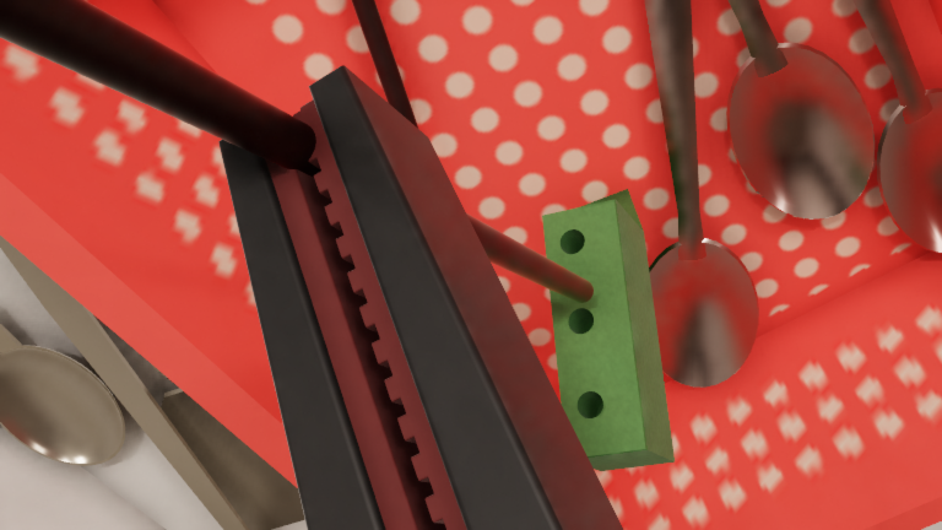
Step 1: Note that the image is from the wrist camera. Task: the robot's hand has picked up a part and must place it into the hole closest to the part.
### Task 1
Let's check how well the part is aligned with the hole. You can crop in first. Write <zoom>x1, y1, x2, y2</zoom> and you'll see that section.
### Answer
<zoom>540, 220, 690, 370</zoom>
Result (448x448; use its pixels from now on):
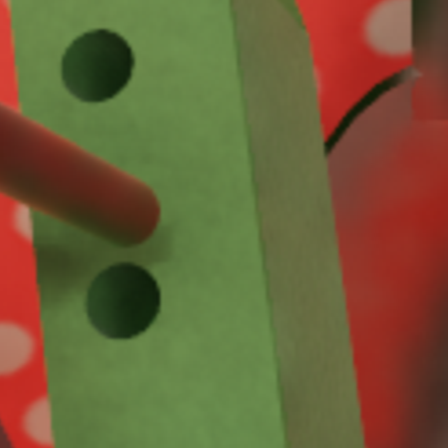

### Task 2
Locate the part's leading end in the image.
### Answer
[126, 212]

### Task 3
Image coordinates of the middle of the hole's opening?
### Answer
[122, 301]

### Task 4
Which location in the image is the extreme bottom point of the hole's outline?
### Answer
[124, 339]

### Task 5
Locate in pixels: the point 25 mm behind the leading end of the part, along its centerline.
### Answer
[36, 167]

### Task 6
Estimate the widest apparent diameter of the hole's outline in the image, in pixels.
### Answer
79 px

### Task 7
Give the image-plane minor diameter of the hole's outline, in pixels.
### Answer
73 px

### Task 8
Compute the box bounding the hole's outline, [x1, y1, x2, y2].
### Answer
[85, 263, 160, 339]

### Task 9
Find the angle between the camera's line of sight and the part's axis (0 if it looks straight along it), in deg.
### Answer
16°

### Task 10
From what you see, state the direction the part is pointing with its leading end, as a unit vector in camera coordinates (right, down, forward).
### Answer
[0.35, 0.15, 0.93]

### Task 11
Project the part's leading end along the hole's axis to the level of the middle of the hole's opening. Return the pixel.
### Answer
[179, 255]

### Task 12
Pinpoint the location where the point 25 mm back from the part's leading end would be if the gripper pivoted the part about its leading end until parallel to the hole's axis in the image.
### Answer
[13, 122]

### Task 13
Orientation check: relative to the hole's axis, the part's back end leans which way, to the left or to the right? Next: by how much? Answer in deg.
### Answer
Right, 3°

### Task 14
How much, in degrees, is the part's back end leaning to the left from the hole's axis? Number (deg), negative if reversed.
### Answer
-3

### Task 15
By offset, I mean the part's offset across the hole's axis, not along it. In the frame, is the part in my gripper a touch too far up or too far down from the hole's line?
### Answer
up

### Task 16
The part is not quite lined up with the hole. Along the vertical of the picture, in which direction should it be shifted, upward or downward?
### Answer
Downward

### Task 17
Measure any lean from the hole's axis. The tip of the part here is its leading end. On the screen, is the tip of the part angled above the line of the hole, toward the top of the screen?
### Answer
Yes

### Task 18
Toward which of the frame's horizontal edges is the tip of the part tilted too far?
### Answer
Toward the top edge

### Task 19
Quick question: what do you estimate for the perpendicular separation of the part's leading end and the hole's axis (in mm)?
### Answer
5.9 mm
